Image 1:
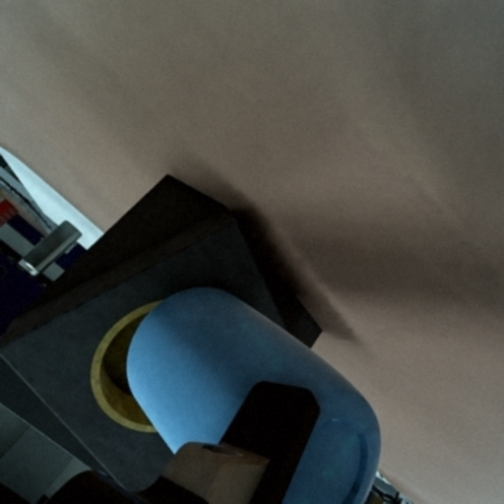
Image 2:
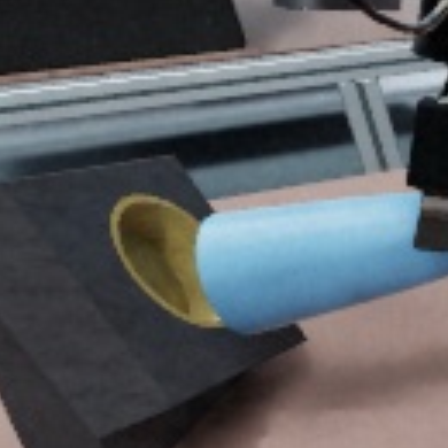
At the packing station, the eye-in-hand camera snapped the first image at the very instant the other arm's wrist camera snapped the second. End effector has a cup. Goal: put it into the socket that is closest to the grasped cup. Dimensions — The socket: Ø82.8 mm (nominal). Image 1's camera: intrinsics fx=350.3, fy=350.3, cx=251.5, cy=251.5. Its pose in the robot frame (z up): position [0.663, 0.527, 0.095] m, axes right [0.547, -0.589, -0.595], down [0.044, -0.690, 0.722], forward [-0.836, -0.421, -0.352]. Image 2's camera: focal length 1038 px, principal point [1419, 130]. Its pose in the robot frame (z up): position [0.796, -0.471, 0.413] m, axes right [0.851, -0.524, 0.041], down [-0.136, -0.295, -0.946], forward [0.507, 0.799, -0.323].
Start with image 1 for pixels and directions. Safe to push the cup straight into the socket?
No. Tilt the cup's rear end 12.2° to the left and 6.6° away from the viewer, pivoting on its leading end. Move the cup 15.8 mm to the left and 12.0 mm away from the viewer. Then slide it straight in.
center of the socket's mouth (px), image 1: [173, 368]
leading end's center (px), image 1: [197, 354]
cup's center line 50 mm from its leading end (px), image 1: [237, 392]
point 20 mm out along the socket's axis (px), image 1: [177, 388]
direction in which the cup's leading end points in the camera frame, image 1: [-0.50, -0.10, 0.86]
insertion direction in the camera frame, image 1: [-0.33, -0.27, 0.90]
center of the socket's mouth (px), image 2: [181, 261]
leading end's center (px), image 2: [233, 274]
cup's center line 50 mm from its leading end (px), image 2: [340, 253]
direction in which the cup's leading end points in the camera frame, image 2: [-0.85, 0.21, -0.48]
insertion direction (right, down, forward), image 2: [-0.82, 0.42, -0.38]
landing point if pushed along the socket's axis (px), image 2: [207, 284]
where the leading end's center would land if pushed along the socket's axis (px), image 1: [193, 343]
